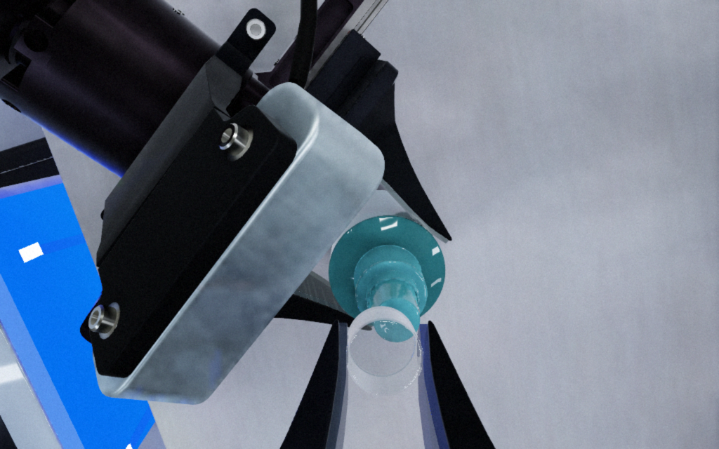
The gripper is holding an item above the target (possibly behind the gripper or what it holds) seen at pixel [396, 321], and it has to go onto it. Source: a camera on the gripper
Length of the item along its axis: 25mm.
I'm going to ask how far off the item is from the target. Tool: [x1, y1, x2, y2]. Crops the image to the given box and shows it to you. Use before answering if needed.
[270, 250, 450, 430]
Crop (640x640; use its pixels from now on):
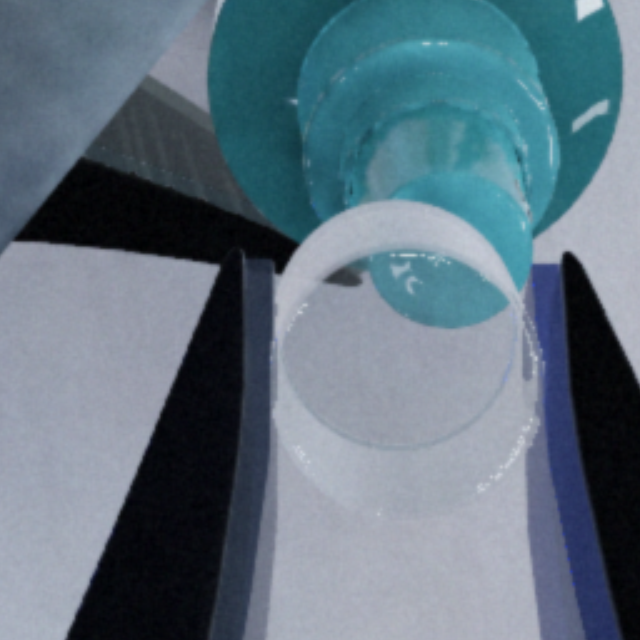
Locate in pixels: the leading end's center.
[396, 324]
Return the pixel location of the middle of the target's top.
[450, 253]
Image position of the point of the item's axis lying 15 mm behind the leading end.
[402, 357]
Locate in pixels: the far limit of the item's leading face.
[413, 449]
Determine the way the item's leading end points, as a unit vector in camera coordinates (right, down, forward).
[0.01, 0.06, 1.00]
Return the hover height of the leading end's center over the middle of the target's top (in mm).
6.3
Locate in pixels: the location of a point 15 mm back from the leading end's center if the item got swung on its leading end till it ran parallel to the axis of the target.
[404, 413]
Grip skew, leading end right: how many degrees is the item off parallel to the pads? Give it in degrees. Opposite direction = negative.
0
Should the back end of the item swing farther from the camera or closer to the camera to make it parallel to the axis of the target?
Farther
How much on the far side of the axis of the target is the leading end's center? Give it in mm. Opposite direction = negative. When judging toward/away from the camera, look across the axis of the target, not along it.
2.8
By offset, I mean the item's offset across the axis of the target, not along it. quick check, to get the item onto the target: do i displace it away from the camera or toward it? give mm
toward the camera, 2.8 mm
